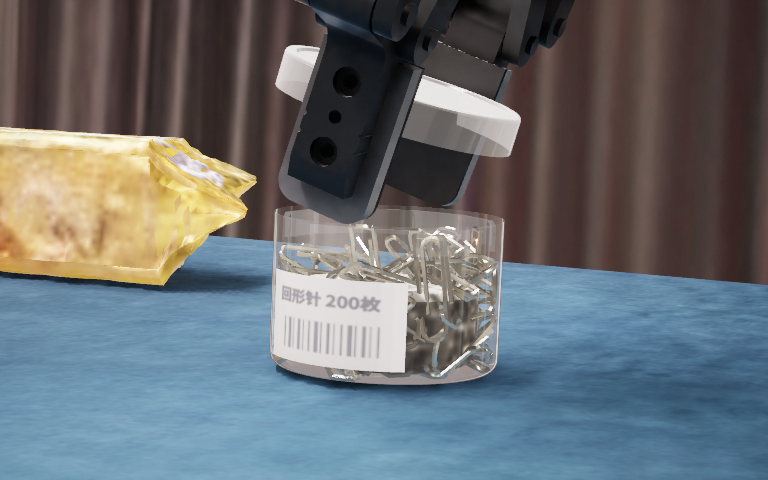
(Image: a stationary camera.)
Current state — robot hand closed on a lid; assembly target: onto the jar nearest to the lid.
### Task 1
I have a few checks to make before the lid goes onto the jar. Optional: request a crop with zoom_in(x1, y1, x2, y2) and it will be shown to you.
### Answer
zoom_in(150, 0, 560, 410)
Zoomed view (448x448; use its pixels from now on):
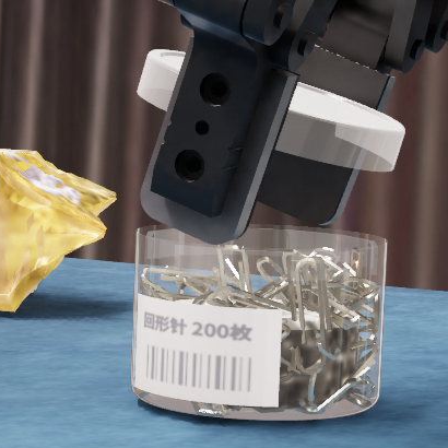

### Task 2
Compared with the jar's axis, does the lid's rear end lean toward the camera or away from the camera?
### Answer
toward

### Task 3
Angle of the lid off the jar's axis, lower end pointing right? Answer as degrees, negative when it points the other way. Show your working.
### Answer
Lower end at [265, 129]
10 mm back along its center line: [279, 84]
If it were straight, that would be at [267, 82]
The difference has a component of 11.5 px right
At about 4.7 px/mm, that's 11.5 / 4.7 = 2.4 mm
Its rear end leans asin(2.4 / 10) = 14° that way, so its lower end points left
Answer: -14
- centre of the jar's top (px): [261, 239]
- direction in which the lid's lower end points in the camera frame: [-0.29, 0.94, 0.18]
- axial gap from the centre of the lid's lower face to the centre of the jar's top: 23.7 mm
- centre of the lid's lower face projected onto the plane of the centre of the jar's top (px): [261, 239]
